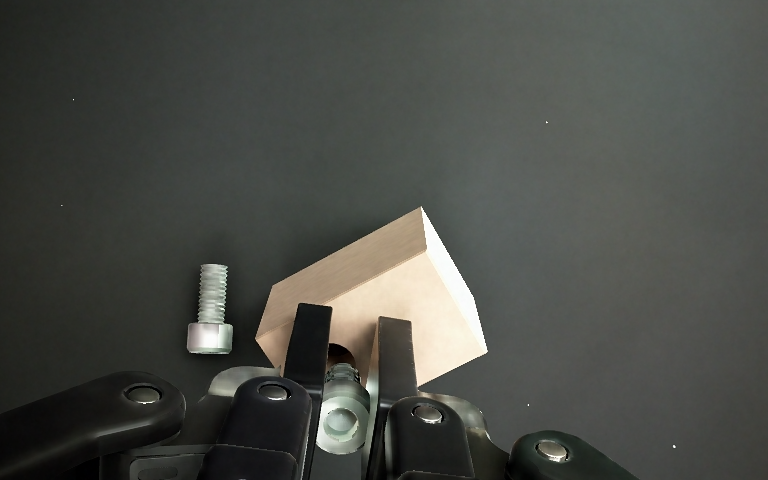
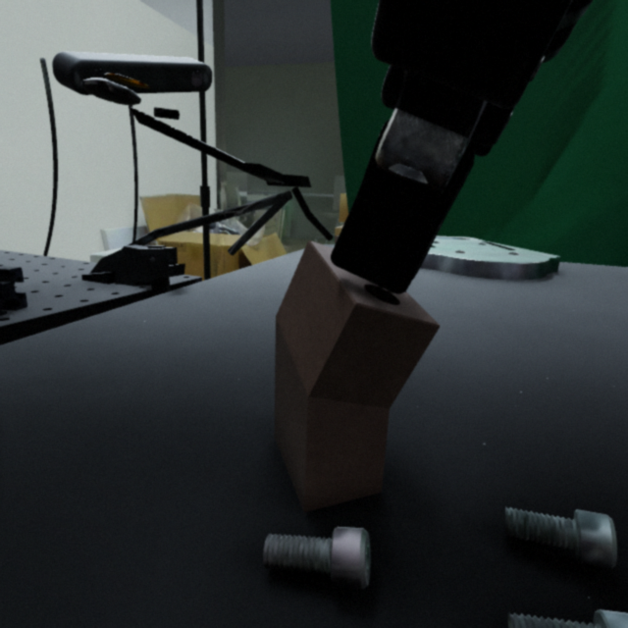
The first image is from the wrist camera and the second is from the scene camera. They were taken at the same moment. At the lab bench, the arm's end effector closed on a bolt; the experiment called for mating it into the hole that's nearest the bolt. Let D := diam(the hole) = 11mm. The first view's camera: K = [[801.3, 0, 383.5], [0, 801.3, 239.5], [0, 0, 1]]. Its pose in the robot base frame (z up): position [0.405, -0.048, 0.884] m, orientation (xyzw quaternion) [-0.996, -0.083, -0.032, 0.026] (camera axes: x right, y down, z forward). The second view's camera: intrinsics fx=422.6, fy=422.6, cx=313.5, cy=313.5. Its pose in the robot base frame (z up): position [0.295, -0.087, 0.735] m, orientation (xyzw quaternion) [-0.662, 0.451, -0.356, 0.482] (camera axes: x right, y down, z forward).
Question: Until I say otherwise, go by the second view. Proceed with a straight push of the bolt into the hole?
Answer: Not yet. Tilt the bolt's rear end 10.5° to the right, pivoting on its leading end. Move the bolt 1.9 mm to the left and 2.9 mm nearer to the camera. Then guide it straight in.
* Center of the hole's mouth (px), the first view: [330, 365]
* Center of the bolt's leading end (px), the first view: [342, 380]
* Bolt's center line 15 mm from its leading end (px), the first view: [341, 405]
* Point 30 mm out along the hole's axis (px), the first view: [320, 445]
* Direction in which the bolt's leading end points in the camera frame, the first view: [-0.04, -0.16, 0.99]
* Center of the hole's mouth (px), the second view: [382, 294]
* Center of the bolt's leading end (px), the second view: [393, 287]
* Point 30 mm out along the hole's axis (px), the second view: [436, 192]
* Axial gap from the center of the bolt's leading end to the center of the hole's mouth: 2.3 mm
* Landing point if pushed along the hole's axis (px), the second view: [389, 294]
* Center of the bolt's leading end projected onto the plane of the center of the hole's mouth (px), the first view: [343, 374]
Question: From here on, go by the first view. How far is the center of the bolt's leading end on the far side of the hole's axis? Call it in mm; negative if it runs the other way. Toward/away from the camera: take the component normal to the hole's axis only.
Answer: 1.8
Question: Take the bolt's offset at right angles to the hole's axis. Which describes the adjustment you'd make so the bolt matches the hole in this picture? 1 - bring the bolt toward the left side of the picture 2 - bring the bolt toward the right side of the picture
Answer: 1
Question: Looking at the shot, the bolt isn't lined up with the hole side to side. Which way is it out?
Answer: Right
